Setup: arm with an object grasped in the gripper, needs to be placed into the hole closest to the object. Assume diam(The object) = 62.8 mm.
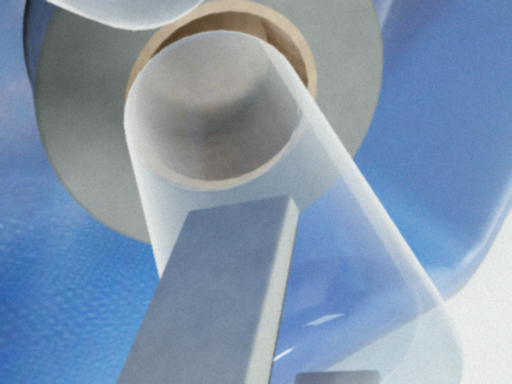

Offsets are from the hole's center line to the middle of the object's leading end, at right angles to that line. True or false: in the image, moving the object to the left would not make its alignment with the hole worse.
False
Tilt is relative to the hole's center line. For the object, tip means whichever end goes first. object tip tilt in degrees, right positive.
6
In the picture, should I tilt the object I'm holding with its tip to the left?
Yes
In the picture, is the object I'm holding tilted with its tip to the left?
No
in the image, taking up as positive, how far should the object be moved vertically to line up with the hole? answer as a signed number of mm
+2.7 mm
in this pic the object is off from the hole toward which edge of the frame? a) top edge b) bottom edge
b
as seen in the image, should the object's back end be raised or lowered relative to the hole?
it should be raised.
